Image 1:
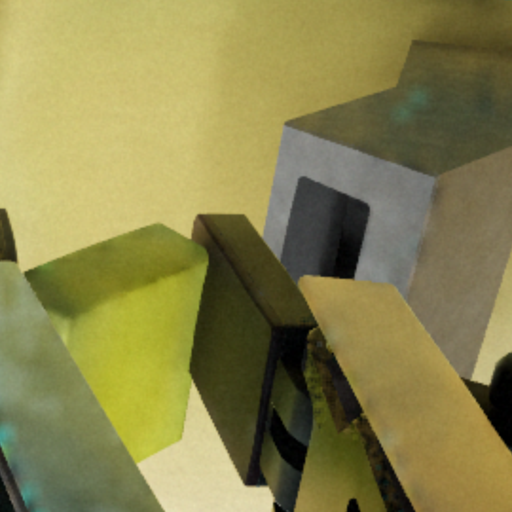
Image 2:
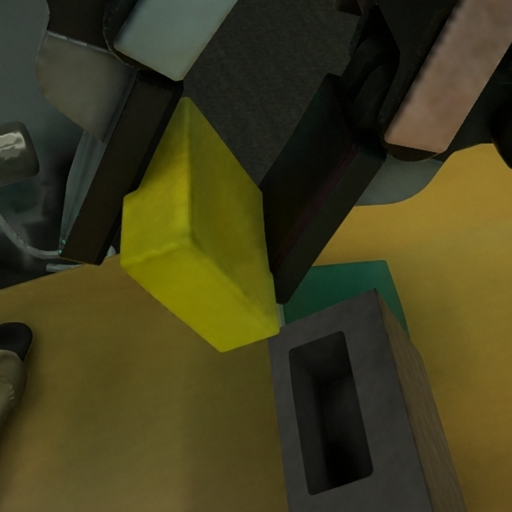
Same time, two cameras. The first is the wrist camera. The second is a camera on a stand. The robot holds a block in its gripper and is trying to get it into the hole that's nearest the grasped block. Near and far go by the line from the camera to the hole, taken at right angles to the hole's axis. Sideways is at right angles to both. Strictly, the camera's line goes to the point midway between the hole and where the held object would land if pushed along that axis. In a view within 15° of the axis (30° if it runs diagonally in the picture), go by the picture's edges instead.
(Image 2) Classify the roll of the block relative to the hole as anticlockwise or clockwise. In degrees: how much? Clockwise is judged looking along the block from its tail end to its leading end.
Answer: clockwise, 2°
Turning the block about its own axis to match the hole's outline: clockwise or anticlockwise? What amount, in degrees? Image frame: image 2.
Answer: anticlockwise, 2°
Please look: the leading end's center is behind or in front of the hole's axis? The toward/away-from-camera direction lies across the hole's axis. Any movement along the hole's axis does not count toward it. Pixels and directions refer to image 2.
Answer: behind
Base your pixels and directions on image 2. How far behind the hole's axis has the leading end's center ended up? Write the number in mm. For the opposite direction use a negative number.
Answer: 3.7
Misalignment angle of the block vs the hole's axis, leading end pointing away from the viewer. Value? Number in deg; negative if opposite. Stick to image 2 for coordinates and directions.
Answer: 2
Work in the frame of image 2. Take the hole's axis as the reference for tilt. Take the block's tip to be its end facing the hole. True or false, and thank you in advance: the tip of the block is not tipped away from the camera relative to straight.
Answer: False
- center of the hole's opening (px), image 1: (312,285)
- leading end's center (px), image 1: (172,331)
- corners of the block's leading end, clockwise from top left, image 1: (157,217), (222,249), (186,439), (129,402)
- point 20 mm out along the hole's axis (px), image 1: (236,318)
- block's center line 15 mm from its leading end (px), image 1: (99,366)
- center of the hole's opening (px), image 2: (326,407)
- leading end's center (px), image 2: (246,272)
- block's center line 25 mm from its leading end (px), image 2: (169,187)
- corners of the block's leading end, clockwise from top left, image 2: (214,218), (268,196), (284,337), (220,360)
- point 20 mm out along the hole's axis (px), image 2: (283,360)
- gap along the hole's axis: 39.9 mm
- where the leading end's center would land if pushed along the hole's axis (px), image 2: (336,378)
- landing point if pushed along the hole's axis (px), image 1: (336,261)
